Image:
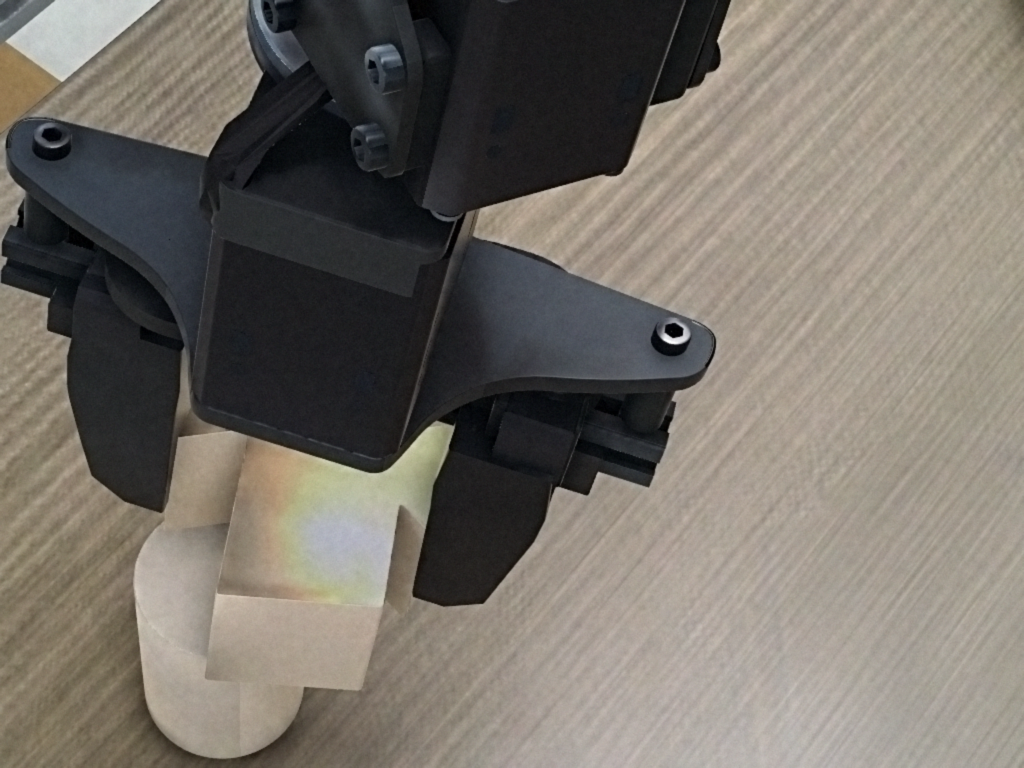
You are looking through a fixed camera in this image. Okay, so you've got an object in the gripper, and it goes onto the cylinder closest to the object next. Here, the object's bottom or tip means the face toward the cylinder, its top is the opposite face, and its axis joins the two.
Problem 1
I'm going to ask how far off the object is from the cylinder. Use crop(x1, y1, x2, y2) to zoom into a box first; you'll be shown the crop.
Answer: crop(0, 238, 530, 768)
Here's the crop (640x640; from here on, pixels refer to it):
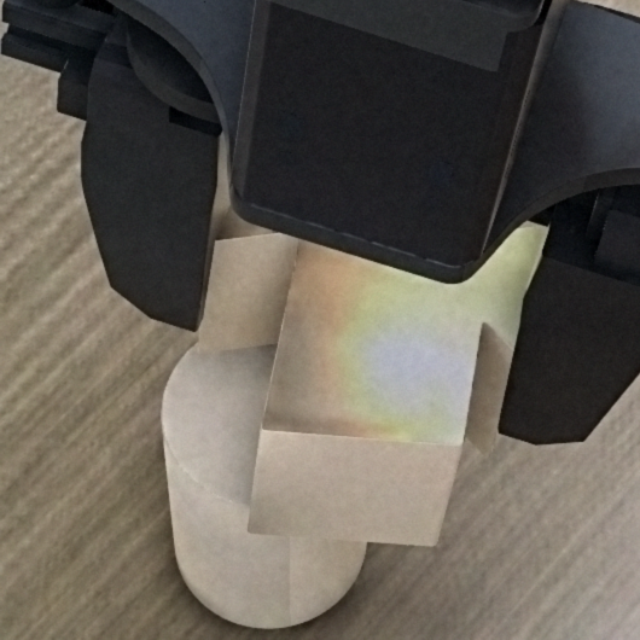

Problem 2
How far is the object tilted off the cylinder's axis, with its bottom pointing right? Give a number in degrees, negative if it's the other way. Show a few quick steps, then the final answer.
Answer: Bottom at (366, 346)
20 mm back along its center line: (381, 272)
If it were straight, that would be at (370, 277)
The difference has a component of 11.0 px right
At about 7.62 px/mm, that's 11.0 / 7.62 = 1.4 mm
Its top leans asin(1.4 / 20) = 4° that way, so its bottom points left
=> -4

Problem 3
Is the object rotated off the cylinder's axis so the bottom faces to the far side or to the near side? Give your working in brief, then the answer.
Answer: Bottom at (366, 346)
20 mm back along its center line: (381, 272)
If it were straight, that would be at (370, 277)
The difference has a component of 5.8 px to the far side
At about 6.69 px/mm, that's 5.8 / 6.69 = 0.9 mm
Its top leans asin(0.9 / 20) = 3° that way, so its bottom points to the near side
=> Near side

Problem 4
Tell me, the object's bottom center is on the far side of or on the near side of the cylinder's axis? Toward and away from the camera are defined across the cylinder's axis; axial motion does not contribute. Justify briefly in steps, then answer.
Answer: Bottom at (366, 346), cylinder at (267, 409)
Gap along the axis ≈ 8.3 mm
Pushed straight on, it lands at (365, 372)
Its miss has a component of 36.7 px to the far side
Scale that way ≈ 6.45 px/mm
Offset = 36.7 / 6.45 = 5.7 mm
=> Far side
